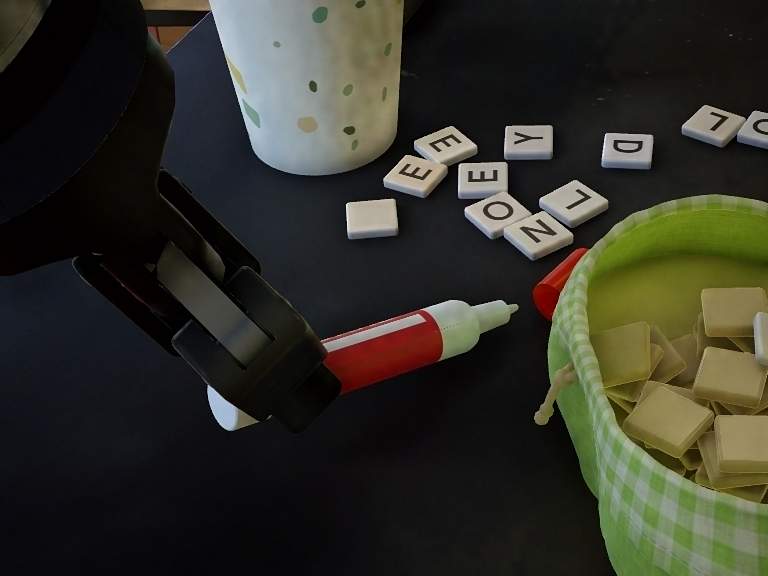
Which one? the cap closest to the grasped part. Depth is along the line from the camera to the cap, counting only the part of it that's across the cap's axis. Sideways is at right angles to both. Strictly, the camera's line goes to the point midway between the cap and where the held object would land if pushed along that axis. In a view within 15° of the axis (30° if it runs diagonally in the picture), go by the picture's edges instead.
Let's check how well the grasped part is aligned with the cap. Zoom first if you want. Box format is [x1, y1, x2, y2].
[430, 240, 600, 410]
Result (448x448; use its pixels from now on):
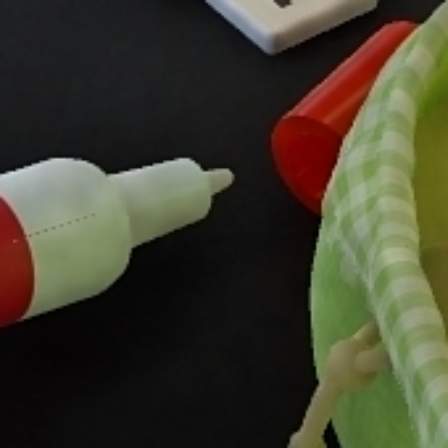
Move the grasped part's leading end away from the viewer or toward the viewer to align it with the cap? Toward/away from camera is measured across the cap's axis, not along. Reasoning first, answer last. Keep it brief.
Leading end at (229, 176), cap at (320, 169)
Gap along the axis ≈ 7.0 mm
Pushed straight in, it lands at (264, 148)
Its miss has a component of 30.3 px away from the viewer
Scale that way ≈ 4.58 px/mm
Offset = 30.3 / 4.58 = 6.6 mm
=> toward
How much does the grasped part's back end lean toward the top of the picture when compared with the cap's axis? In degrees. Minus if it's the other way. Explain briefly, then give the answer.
Leading end at (229, 176)
30 mm back along its center line: (43, 236)
If it were straight, that would be at (73, 298)
The difference has a component of 67.5 px toward the top of the picture
At about 8.06 px/mm, that's 67.5 / 8.06 = 8.4 mm
Its back end leans asin(8.4 / 30) = 16° that way, so its leading end points toward the bottom of the picture
=> 16
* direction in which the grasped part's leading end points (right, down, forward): [0.82, -0.24, 0.52]
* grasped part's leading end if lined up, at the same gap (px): (284, 197)
